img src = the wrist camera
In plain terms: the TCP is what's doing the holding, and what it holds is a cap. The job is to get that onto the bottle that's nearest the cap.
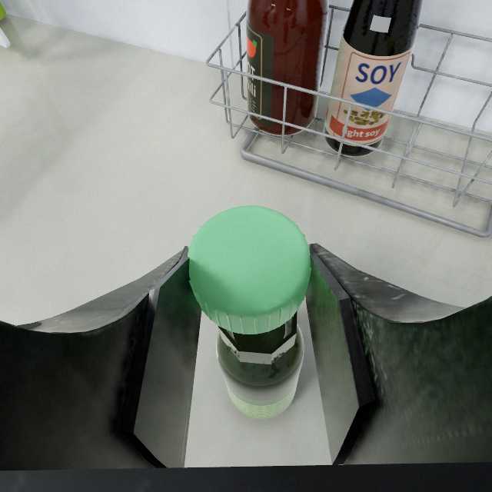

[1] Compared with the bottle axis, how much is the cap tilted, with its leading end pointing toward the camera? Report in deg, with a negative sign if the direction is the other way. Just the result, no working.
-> -1.7
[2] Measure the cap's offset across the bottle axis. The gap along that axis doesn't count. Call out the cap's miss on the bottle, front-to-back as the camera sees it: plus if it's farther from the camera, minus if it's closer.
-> +2.1 mm
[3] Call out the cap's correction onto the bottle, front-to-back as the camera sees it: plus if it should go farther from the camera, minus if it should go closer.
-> -2.1 mm
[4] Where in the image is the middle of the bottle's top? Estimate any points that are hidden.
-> [258, 314]
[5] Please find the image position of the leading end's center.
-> [250, 280]
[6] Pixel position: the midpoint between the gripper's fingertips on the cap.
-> [249, 243]
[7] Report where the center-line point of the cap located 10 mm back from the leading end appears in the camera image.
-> [249, 266]
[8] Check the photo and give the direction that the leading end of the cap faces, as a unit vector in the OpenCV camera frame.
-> [0.04, 0.48, 0.87]
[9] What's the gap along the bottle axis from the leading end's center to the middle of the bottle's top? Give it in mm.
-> 25.5 mm
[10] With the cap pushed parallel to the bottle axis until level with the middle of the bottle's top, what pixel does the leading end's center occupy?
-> [252, 309]
